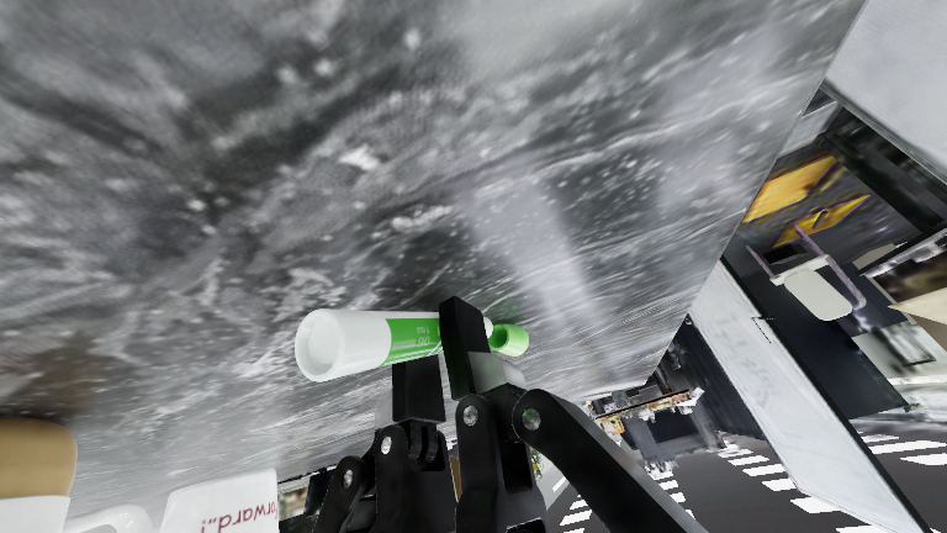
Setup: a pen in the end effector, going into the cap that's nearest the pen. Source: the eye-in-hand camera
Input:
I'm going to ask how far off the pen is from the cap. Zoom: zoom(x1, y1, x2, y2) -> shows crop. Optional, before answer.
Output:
zoom(420, 280, 550, 410)
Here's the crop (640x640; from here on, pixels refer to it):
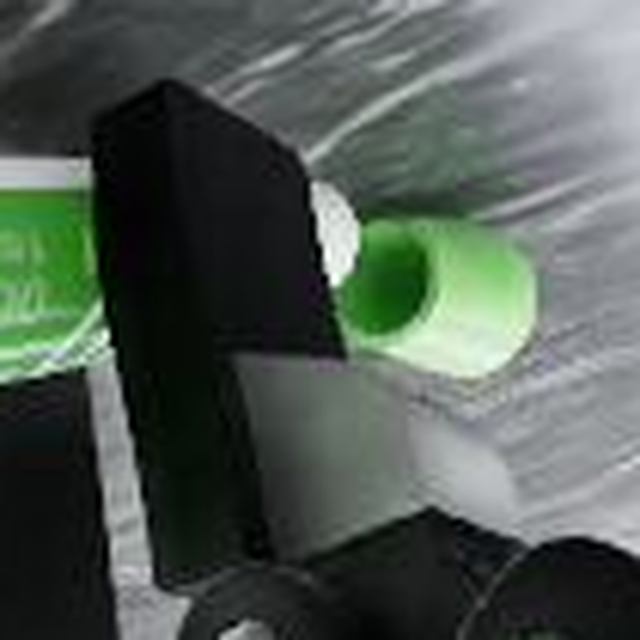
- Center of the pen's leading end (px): (351, 239)
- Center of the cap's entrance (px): (379, 278)
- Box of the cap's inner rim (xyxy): [331, 221, 429, 335]
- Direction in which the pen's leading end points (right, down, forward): [0.43, 0.13, 0.89]
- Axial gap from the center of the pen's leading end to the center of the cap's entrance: 1 mm
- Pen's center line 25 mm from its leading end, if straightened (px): (229, 206)
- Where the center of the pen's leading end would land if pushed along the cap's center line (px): (356, 241)
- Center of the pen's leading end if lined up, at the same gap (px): (374, 276)
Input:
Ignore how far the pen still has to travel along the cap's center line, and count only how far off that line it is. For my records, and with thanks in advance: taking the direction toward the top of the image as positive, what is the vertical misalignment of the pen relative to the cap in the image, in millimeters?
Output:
+3 mm
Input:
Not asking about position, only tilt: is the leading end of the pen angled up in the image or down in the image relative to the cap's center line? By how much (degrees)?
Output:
8 degrees up
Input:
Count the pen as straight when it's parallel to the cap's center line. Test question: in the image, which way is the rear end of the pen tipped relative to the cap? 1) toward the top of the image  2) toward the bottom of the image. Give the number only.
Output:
2
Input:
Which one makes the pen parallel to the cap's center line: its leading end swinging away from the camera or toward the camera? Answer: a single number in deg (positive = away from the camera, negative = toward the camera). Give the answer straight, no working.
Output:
-10
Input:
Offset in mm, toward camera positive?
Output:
-4 mm
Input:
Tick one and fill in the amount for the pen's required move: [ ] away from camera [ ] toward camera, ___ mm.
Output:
Toward camera, 4 mm
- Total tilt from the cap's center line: 13 degrees
